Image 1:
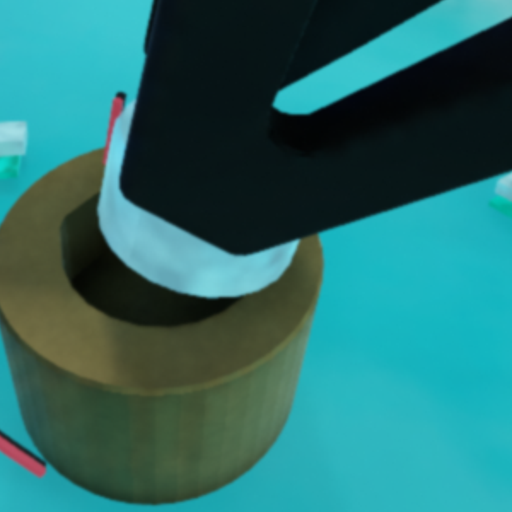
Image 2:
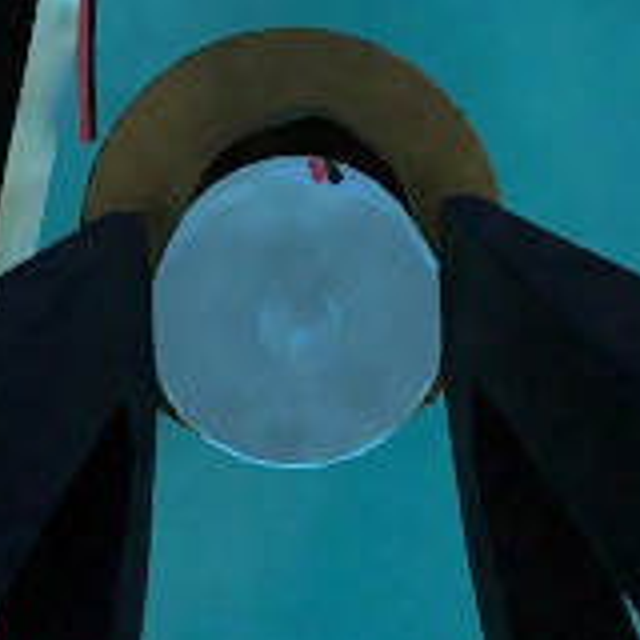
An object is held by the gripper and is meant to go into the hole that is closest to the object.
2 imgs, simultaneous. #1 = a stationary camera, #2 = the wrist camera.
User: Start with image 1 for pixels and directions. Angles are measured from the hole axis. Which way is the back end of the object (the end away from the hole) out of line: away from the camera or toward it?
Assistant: Away from the camera

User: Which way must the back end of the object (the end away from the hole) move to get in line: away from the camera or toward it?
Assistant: Toward it

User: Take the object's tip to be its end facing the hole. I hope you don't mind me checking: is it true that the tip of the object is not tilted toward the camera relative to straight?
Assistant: No

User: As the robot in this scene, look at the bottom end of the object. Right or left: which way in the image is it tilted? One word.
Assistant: left

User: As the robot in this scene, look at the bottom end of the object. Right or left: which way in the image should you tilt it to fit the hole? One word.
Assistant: right

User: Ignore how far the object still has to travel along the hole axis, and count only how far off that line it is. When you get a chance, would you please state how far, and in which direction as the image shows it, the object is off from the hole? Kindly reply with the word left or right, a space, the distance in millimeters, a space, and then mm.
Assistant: right 4.4 mm

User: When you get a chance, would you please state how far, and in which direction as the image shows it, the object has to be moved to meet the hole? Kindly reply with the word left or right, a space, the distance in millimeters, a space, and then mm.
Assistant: left 4.4 mm

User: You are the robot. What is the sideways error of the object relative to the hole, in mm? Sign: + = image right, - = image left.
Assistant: +4.4 mm
